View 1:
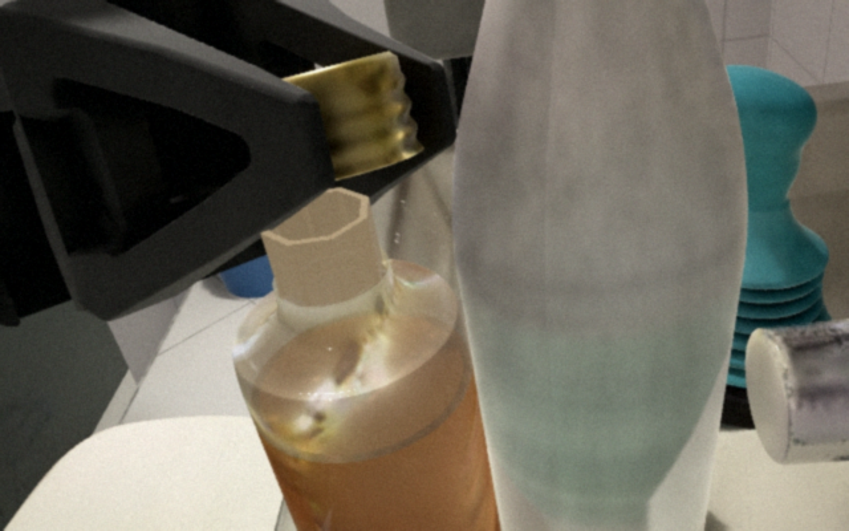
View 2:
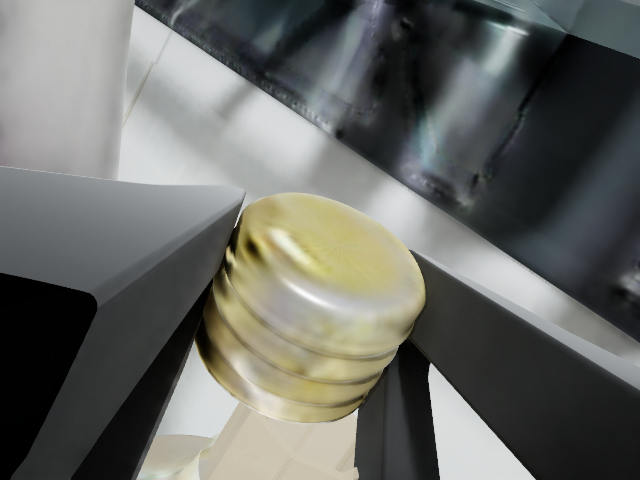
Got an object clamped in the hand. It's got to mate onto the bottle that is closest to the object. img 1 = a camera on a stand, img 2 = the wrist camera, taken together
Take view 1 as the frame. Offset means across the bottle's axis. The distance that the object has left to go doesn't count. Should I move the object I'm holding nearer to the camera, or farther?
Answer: I should move it nearer.

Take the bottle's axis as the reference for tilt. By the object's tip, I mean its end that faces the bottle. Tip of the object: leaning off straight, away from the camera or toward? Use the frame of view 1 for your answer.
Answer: Toward

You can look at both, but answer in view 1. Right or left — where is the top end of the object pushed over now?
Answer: It is pushed over to the left.

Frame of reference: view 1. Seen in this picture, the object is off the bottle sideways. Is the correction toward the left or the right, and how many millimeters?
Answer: Toward the left, 9 mm
